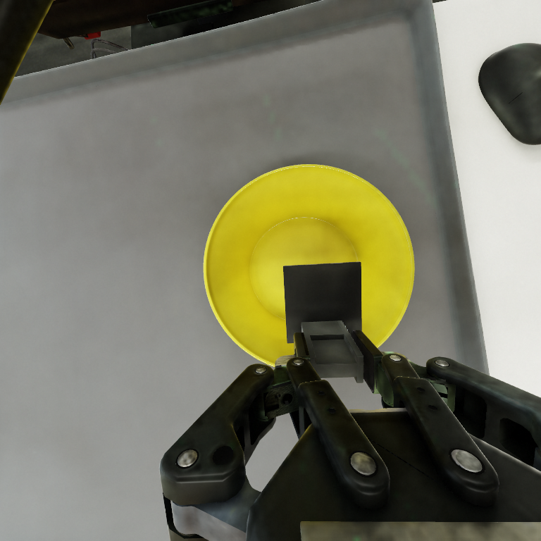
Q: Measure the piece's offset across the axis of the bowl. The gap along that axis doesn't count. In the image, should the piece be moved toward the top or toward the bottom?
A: Top
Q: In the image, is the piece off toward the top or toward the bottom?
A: Bottom
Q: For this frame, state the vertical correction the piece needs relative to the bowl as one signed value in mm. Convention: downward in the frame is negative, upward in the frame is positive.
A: +29.1 mm
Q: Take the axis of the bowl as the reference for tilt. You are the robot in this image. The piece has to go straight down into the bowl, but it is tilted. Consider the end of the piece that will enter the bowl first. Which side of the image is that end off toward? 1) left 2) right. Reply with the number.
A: 1
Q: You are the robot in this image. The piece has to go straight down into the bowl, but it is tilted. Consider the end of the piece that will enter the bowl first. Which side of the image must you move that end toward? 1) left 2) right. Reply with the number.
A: 2
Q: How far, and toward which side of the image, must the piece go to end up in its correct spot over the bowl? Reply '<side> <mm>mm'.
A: left 14.9mm
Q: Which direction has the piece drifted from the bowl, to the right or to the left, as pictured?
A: It has drifted to the right.
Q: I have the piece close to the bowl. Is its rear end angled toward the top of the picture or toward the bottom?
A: Bottom
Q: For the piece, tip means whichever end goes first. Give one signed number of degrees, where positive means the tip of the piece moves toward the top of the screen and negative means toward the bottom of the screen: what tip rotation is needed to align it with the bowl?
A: -16.0
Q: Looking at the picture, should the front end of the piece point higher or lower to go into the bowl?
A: lower
